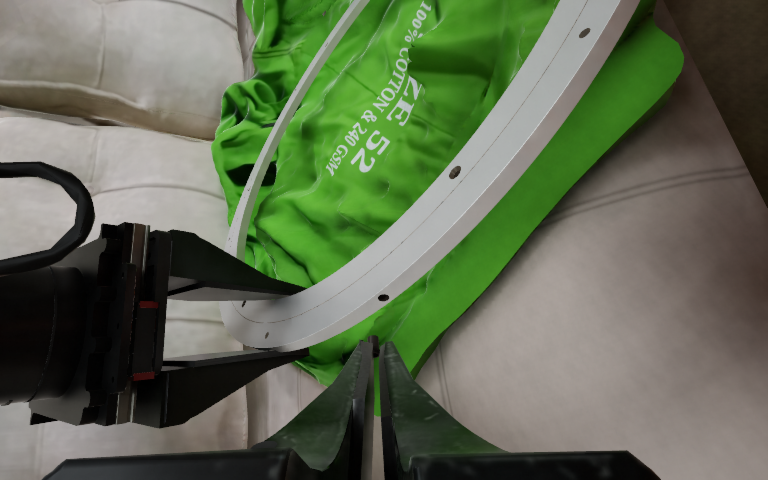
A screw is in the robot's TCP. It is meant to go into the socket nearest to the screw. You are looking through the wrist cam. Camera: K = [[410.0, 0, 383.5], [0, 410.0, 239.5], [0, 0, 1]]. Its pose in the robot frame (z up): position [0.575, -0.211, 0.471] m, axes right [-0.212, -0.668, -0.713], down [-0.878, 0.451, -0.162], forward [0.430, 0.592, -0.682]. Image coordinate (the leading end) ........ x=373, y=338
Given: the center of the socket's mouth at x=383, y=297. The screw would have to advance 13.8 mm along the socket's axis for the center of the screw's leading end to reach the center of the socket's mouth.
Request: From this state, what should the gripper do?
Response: Shift the screw 0.5 cm right and 0.6 cm towards the camera. Then guide it straight in.
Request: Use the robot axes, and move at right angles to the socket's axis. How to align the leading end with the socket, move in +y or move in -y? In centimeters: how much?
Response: 0.8 cm -y
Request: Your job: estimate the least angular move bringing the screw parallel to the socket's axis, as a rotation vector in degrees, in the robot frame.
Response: [0, 0, 0]
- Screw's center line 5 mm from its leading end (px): x=373, y=350
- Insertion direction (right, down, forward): [-0.07, -0.70, 0.71]
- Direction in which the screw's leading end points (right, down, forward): [-0.07, -0.70, 0.71]
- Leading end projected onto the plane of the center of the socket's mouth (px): x=371, y=308
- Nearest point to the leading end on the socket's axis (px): x=386, y=328
